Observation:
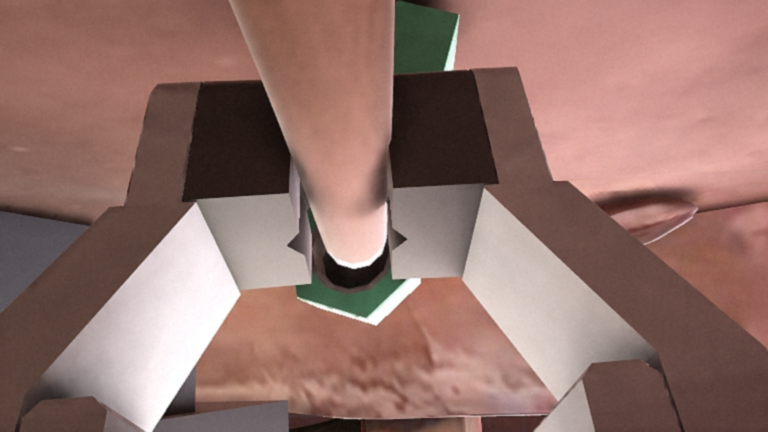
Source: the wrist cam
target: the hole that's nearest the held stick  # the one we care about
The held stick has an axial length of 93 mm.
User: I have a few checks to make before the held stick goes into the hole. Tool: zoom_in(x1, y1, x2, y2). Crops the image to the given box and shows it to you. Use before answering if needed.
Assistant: zoom_in(260, 130, 470, 340)
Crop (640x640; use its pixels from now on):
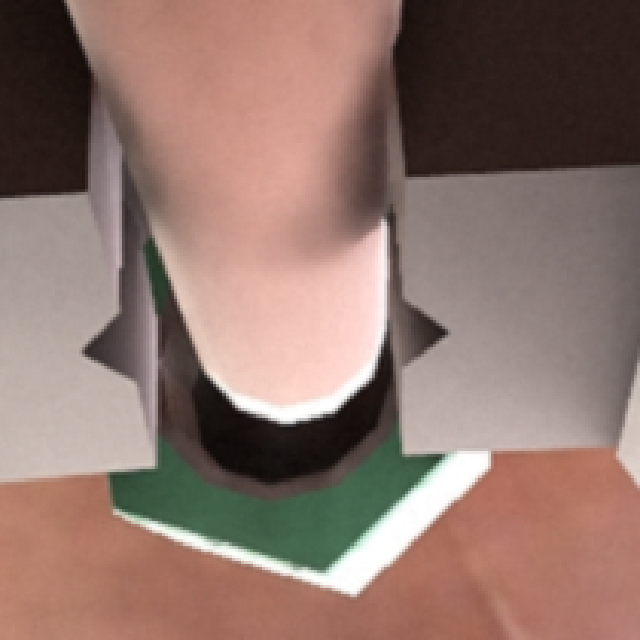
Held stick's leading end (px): (291, 324)
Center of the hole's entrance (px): (276, 359)
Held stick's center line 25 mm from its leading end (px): (274, 264)
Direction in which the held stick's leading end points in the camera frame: [-0.02, 0.15, 0.99]
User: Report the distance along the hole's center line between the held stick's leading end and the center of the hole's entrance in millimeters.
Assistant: Can't tell exactly when looking along the axis: about 11 to 24 mm. A look from the side would settle it.
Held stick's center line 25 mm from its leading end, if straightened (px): (231, 219)
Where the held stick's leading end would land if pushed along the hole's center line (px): (320, 374)
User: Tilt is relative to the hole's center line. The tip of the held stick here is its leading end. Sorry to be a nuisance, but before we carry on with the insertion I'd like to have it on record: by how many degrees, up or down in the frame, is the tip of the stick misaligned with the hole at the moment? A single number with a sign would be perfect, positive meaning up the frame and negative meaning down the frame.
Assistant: +5°
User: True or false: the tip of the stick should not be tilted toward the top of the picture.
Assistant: True
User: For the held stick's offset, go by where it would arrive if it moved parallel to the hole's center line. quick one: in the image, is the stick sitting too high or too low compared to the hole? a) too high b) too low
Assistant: b
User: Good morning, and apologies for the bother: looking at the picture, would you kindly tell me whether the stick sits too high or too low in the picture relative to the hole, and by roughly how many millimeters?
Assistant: Too low, by 1.2 mm
